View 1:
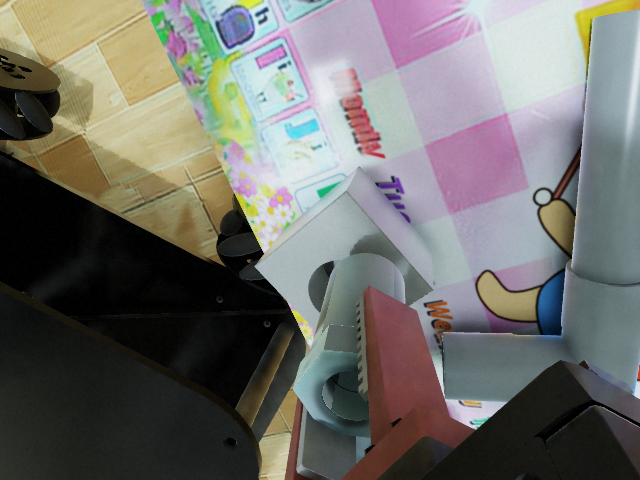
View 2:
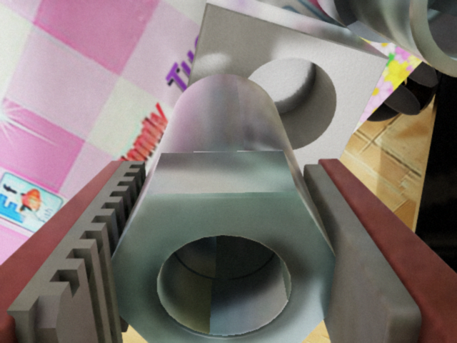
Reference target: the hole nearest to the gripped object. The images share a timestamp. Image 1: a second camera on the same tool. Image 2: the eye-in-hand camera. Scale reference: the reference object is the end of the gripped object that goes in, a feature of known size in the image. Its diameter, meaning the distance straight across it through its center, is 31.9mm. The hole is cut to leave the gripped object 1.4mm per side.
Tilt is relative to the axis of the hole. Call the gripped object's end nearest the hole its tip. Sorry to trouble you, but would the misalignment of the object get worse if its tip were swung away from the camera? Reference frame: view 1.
No
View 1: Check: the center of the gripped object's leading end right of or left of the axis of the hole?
right
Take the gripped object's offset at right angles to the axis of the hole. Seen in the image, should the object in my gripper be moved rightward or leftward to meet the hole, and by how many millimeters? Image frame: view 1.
Leftward, 10 mm
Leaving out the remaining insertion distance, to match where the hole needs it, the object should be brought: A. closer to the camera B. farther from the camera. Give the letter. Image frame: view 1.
B
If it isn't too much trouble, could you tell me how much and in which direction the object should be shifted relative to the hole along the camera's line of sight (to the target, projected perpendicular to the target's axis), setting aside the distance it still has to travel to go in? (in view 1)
19 mm away from the camera
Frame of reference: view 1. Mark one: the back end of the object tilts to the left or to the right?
right
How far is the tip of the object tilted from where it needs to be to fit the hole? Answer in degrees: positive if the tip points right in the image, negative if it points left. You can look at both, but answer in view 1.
-3°
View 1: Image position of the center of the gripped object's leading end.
(366, 286)
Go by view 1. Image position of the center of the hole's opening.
(342, 292)
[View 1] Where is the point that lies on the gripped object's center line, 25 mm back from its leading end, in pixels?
(362, 320)
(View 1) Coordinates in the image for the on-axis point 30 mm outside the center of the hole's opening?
(331, 325)
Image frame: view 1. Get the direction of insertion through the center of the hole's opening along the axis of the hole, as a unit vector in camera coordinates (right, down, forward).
[0.20, -0.37, 0.91]
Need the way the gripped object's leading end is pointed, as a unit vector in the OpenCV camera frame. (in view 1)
[0.15, -0.41, 0.90]
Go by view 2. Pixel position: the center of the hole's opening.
(286, 107)
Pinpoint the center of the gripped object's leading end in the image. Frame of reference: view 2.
(225, 128)
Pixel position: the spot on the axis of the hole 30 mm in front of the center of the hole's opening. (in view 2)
(300, 146)
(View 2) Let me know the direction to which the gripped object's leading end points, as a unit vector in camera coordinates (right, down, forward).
[-0.01, -0.46, 0.89]
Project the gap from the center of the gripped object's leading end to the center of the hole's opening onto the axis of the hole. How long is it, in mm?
24 mm
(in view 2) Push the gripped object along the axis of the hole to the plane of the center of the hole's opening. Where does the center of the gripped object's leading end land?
(226, 100)
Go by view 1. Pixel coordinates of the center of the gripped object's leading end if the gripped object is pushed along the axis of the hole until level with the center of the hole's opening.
(371, 263)
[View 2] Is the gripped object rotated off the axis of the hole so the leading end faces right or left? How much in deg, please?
1° left
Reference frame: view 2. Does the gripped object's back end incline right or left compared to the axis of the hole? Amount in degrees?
1° right
